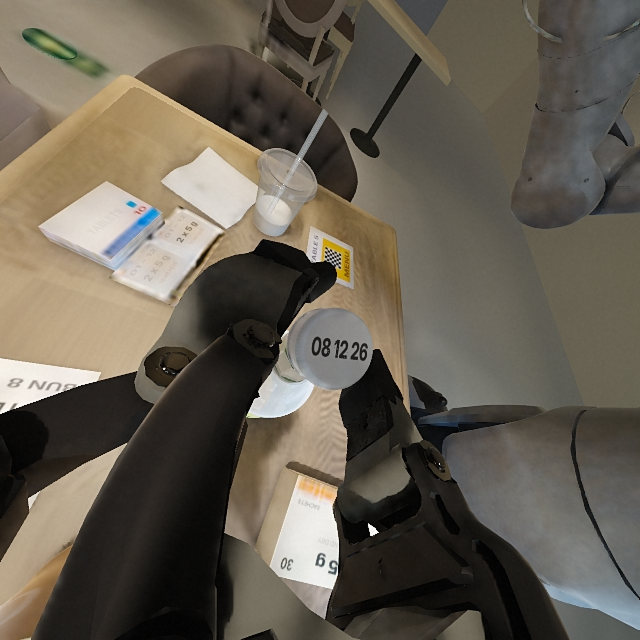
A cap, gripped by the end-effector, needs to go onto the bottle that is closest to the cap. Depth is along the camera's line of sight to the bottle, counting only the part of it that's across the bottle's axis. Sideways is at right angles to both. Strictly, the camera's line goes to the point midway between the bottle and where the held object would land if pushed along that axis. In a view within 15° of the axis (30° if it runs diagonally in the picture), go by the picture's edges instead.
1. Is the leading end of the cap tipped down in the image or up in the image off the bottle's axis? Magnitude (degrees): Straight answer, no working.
Up, 12 degrees
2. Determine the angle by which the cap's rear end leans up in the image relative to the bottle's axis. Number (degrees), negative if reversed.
-12
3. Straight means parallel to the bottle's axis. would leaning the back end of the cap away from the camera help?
yes
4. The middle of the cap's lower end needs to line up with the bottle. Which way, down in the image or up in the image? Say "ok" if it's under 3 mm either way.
ok
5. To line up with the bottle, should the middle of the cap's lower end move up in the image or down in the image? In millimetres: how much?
Up, 0.7 mm
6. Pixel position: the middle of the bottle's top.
[306, 350]
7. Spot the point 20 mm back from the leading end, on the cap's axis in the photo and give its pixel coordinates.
[336, 348]
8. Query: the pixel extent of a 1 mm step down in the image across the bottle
2.0
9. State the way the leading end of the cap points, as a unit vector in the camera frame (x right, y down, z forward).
[-0.28, 0.03, 0.96]
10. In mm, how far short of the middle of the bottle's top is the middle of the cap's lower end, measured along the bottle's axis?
15.4 mm
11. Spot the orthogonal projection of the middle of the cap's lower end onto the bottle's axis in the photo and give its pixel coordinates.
[320, 342]
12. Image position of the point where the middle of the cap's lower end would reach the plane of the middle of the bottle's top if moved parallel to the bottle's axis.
[307, 352]
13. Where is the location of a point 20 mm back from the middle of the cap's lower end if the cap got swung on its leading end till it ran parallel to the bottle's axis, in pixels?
[345, 330]
